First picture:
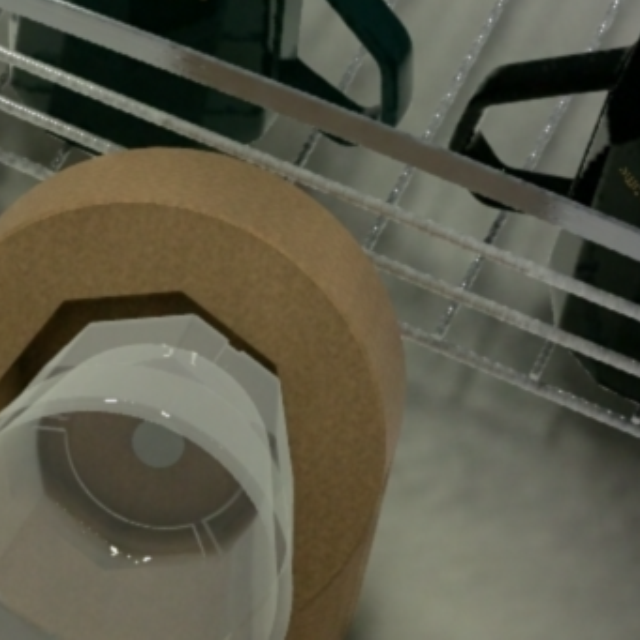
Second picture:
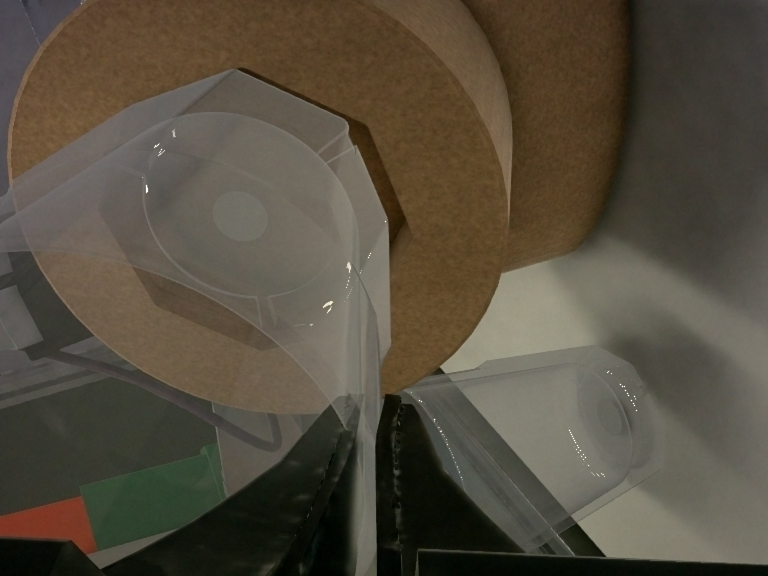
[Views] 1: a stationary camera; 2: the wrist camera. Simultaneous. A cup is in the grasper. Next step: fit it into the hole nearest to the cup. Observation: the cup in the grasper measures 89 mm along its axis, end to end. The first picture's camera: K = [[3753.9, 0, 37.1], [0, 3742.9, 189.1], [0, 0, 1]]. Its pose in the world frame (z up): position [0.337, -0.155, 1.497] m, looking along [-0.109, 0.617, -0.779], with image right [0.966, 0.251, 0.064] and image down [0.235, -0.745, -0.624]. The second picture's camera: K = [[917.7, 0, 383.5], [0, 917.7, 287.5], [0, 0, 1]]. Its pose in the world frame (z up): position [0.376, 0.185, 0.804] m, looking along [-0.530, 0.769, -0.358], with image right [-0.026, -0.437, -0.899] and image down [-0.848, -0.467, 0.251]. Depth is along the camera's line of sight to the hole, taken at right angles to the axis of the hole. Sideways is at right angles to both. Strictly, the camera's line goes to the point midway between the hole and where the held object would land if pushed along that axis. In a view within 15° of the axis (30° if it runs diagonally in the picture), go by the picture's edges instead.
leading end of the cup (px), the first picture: (160,437)
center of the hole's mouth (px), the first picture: (141,432)
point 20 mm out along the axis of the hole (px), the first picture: (127,459)
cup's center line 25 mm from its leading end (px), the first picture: (144,474)
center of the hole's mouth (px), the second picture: (252,222)
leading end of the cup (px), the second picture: (244,208)
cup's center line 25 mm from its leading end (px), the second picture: (214,264)
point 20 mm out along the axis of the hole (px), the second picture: (229,268)
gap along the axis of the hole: 2 mm
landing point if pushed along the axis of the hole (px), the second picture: (246,204)
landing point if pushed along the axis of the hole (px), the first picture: (162,434)
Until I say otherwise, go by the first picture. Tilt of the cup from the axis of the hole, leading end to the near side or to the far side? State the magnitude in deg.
near side, 1 deg
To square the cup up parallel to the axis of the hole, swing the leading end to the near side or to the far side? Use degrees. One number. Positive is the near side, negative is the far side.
-1
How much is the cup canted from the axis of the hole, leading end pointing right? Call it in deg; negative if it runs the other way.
-1
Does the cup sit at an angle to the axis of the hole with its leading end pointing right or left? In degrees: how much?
left, 1 deg
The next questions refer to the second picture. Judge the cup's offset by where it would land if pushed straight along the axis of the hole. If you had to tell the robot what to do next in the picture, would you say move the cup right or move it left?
I'd say move it right.
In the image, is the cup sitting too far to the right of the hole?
No
